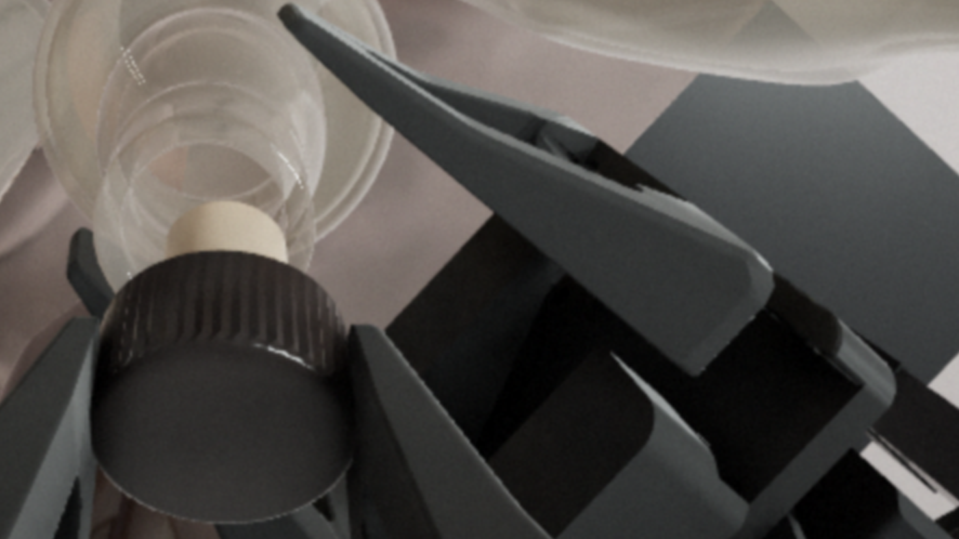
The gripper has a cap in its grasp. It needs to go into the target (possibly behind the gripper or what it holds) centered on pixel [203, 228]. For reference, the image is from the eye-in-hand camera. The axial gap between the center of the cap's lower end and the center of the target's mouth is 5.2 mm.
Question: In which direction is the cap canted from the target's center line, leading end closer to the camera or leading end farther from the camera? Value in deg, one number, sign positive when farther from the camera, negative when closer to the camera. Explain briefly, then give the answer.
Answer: If it were straight, the cap would be seen about 20° from end-on
It's seen about 44° from end-on
Its rear end leans 44 - 20 = 24° farther from the camera, so its leading end points closer to the camera
Answer: -24
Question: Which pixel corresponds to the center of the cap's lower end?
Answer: [225, 243]
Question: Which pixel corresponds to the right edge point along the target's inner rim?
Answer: [289, 233]
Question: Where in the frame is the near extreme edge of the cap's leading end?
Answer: [227, 196]
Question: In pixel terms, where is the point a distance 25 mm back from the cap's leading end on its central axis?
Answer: [222, 420]
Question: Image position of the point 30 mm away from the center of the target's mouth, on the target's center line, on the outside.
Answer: [195, 333]
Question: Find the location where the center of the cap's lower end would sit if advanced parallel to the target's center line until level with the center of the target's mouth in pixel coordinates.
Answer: [225, 228]
